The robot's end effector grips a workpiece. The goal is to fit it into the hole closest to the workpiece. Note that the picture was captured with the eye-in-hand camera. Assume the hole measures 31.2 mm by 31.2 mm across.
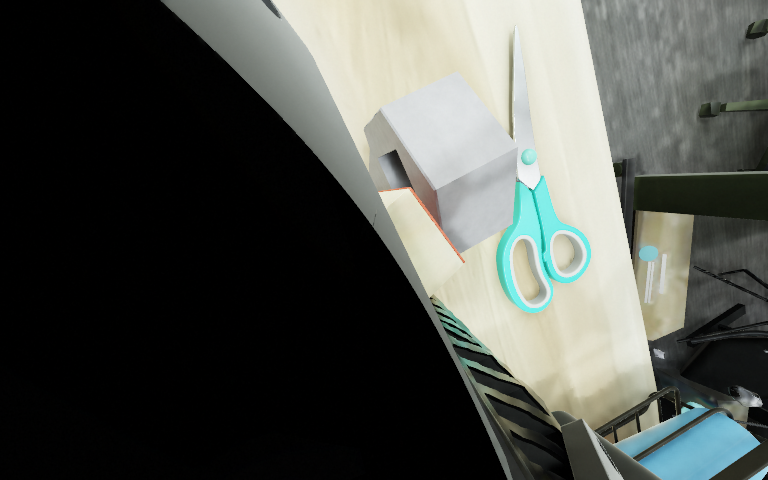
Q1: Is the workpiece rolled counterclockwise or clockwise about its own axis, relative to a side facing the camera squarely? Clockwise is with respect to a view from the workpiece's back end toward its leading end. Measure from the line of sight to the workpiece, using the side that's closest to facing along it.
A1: Clockwise
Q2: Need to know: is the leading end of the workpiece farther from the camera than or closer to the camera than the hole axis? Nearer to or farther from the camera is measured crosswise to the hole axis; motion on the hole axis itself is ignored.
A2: Closer
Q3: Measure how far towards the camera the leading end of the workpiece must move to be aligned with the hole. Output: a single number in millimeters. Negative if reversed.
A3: -22.9
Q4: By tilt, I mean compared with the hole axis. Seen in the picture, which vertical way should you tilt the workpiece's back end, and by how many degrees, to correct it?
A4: Up, 14°
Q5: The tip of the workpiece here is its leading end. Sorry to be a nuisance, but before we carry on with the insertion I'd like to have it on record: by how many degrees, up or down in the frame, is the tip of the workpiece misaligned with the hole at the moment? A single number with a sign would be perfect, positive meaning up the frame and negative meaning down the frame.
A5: +14°
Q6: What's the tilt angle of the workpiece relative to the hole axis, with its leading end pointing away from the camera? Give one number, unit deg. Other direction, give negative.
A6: 3
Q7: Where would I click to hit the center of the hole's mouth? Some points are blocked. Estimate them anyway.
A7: x=401, y=189
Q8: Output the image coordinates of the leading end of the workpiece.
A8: x=418, y=223
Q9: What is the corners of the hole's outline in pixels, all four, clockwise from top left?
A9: x=377, y=158, x=395, y=149, x=430, y=228, x=405, y=219
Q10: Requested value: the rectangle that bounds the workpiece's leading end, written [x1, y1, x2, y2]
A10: [378, 186, 466, 262]
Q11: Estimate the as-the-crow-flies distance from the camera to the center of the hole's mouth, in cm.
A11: 12.2 cm
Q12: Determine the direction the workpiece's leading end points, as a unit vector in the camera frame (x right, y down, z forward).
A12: [0.73, -0.66, 0.16]
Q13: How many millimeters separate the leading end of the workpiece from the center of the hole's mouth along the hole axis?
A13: 6.2 mm
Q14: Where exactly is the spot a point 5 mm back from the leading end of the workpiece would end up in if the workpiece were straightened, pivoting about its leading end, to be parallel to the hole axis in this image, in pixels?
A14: x=405, y=230
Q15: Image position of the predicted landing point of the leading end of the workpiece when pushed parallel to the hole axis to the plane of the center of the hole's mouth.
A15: x=434, y=214
